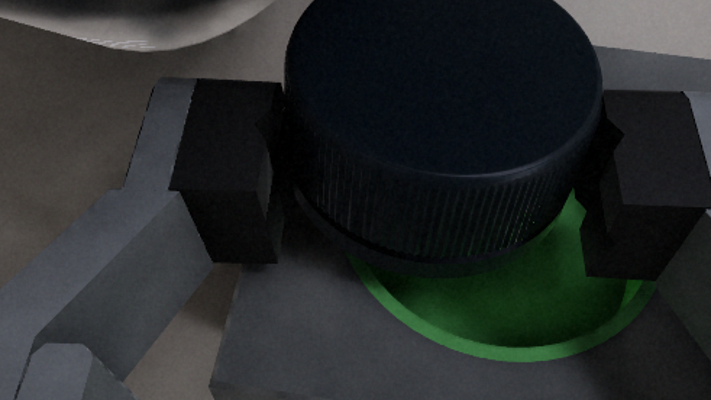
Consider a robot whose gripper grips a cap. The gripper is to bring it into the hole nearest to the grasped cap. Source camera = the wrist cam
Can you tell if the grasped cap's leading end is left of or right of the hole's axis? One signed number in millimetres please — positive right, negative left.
-11.1
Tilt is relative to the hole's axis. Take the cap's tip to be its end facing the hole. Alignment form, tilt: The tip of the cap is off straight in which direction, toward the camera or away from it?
The tip is off straight by 4° toward the camera.
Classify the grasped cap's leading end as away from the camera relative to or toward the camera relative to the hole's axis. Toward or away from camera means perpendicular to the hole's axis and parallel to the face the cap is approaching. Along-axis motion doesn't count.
away
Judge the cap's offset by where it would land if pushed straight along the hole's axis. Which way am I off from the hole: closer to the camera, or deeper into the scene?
Deeper into the scene.
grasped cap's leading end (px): [427, 151]
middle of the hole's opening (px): [499, 196]
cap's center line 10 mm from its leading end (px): [436, 103]
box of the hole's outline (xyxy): [347, 80, 653, 346]
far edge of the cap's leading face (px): [455, 59]
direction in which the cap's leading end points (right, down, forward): [-0.05, 0.66, 0.75]
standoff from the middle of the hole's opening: 4.3 mm
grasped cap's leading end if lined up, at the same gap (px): [504, 179]
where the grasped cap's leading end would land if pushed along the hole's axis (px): [424, 168]
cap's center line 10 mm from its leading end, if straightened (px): [434, 107]
